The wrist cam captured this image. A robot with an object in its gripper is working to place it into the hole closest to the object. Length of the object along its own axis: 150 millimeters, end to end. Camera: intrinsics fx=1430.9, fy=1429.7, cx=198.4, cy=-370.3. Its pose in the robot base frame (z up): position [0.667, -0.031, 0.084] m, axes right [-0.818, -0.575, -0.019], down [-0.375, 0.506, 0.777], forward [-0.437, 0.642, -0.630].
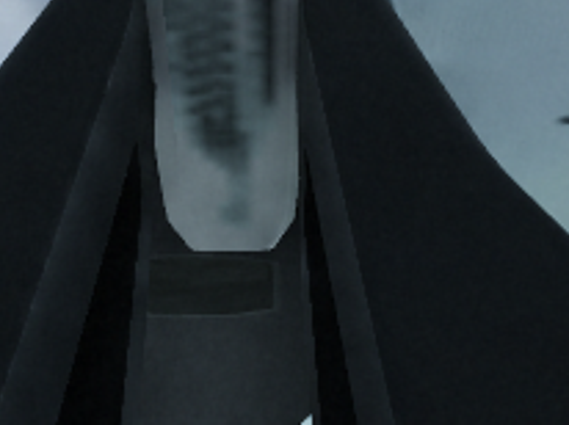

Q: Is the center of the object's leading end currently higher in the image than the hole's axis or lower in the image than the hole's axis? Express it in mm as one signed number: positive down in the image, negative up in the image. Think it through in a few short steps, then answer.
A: Leading end at [231, 232], hole at [201, 286]
Gap along the axis ≈ 3.9 mm
Pushed straight in, it lands at [231, 224]
Its miss has a component of 61.9 px up in the image
Scale that way ≈ 11.84 px/mm
Offset = 61.9 / 11.84 = 5.2 mm
Final answer: -5.2

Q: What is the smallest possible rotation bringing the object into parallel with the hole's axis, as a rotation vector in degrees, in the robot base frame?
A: [-28, -21, -1]

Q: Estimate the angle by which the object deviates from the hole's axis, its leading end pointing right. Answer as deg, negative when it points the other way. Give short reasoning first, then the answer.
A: Leading end at [231, 232]
30 mm back along its center line: [225, 46]
If it were straight, that would be at [230, 311]
The difference has a component of 4.0 px left
At about 14.07 px/mm, that's 4.0 / 14.07 = 0.3 mm
Its back end leans asin(0.3 / 30) = 1° that way, so its leading end points right
Final answer: +1

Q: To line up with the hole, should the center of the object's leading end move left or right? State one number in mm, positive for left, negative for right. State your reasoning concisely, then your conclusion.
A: Leading end at [231, 232], hole at [201, 286]
Gap along the axis ≈ 3.9 mm
Pushed straight in, it lands at [231, 224]
Its miss has a component of 30.4 px right
Scale that way ≈ 11.04 px/mm
Offset = 30.4 / 11.04 = 2.8 mm
Final answer: +2.8

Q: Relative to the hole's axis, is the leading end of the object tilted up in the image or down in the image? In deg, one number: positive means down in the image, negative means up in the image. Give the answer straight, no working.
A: +35

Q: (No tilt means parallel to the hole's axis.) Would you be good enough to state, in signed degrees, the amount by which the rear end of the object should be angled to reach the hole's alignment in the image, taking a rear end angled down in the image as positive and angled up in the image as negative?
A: +35°

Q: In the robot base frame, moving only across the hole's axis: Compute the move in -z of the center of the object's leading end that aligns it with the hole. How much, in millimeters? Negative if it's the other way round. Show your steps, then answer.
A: Move right ≈ -2.8 mm, along [-0.80, -0.59, -0.01]
Move down in the image ≈ 5.2 mm, along [-0.26, 0.35, 0.90]
z: -2.8 × -0.01 + 5.2 × 0.9 = 4.7 mm
Final answer: -4.7

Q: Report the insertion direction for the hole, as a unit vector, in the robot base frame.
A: [-0.53, 0.73, -0.43]

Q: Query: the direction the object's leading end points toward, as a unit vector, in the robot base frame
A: [-0.60, 0.79, 0.15]

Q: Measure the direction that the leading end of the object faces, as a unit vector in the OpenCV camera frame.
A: [0.03, 0.74, 0.67]

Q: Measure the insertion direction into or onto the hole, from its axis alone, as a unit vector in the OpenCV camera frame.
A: [0.02, 0.23, 0.97]
